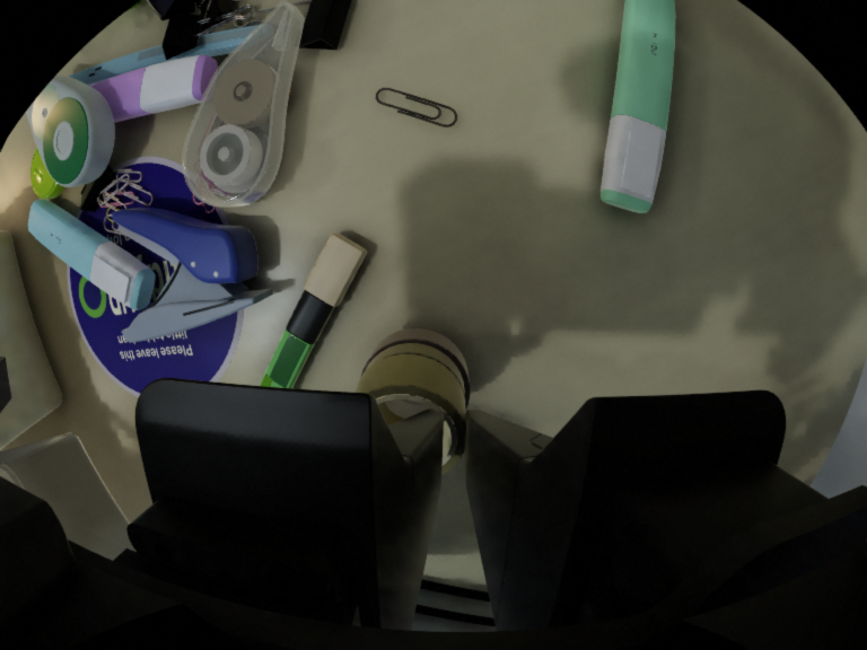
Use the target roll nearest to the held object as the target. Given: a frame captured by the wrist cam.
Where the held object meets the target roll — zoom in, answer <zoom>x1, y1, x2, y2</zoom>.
<zoom>280, 280, 530, 530</zoom>
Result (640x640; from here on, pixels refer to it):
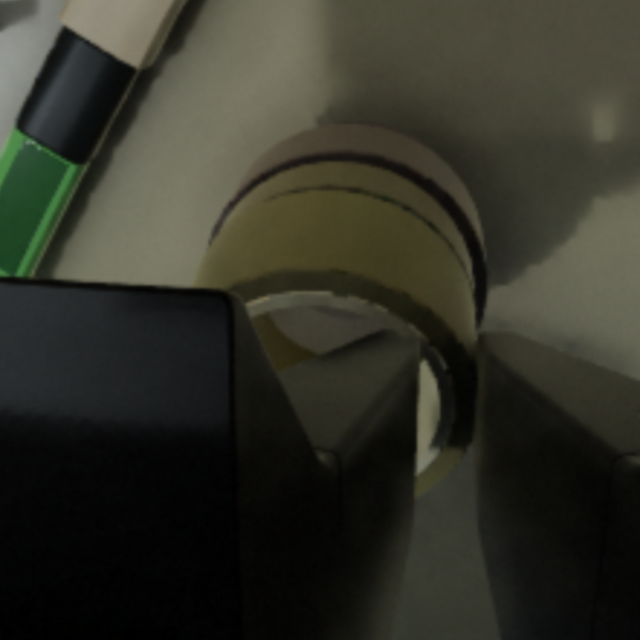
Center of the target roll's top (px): (333, 320)
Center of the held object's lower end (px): (331, 314)
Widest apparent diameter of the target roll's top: 283 px
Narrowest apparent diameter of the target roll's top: 249 px
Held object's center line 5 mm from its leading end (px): (328, 338)
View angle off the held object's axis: 33°
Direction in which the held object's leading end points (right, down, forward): [0.03, -0.37, 0.93]
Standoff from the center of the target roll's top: 0.015 m
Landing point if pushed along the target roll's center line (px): (341, 266)
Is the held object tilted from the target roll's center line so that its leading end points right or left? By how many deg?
Left, 1°
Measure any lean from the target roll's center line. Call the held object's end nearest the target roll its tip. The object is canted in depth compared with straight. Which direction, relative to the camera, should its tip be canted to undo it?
Away from the camera
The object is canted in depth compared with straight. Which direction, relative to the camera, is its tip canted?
Toward the camera
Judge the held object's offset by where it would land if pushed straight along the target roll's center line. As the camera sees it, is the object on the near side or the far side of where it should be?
the near side
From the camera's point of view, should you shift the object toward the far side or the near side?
The far side
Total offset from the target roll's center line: 0.008 m
